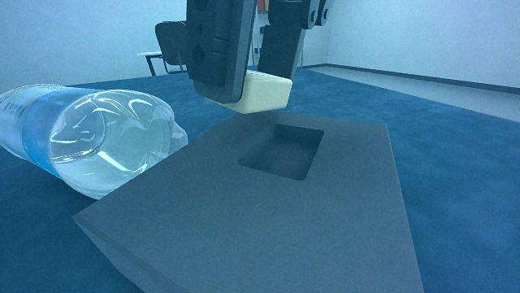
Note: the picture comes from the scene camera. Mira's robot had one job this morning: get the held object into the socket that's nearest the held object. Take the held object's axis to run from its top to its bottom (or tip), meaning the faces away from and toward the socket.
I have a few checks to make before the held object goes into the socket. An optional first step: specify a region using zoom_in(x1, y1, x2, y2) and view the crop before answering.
zoom_in(150, 0, 390, 240)
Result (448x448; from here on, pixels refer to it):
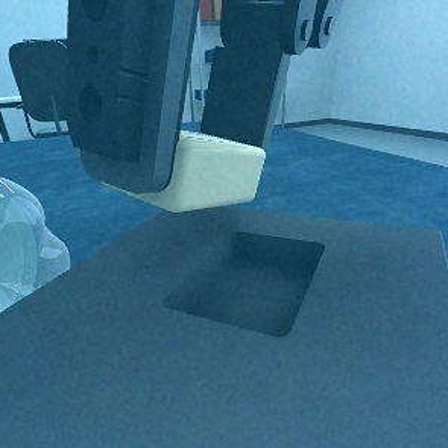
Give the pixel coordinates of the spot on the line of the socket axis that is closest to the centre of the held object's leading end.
[253, 222]
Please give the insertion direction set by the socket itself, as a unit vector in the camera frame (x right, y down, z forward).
[0.06, 0.86, 0.51]
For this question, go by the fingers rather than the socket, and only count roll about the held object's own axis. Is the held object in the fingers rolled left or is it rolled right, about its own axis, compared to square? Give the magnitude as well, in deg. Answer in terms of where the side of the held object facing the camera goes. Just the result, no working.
1° left
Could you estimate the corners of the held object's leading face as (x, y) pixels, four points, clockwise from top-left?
[97, 184], [190, 181], [254, 203], [174, 215]
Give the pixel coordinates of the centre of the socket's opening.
[252, 270]
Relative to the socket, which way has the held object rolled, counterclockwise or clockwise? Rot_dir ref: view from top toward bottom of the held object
Clockwise
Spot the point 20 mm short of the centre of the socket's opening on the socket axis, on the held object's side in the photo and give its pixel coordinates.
[253, 189]
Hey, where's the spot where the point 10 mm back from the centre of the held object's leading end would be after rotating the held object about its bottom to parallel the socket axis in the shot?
[180, 158]
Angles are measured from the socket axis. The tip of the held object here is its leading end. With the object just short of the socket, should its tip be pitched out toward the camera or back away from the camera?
Back away from the camera
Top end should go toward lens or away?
toward
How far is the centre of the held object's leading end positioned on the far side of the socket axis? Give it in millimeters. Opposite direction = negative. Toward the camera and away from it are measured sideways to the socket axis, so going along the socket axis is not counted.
23
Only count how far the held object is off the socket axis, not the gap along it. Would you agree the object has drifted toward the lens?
No
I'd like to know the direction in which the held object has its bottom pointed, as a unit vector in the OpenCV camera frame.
[-0.20, 0.89, 0.41]
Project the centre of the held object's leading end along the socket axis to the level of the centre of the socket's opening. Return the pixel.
[187, 234]
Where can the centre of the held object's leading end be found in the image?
[184, 194]
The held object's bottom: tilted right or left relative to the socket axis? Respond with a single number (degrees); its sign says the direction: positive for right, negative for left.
-15
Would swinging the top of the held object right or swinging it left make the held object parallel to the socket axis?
Left
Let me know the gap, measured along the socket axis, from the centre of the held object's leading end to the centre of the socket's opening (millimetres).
12
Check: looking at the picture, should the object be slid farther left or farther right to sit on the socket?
Farther right
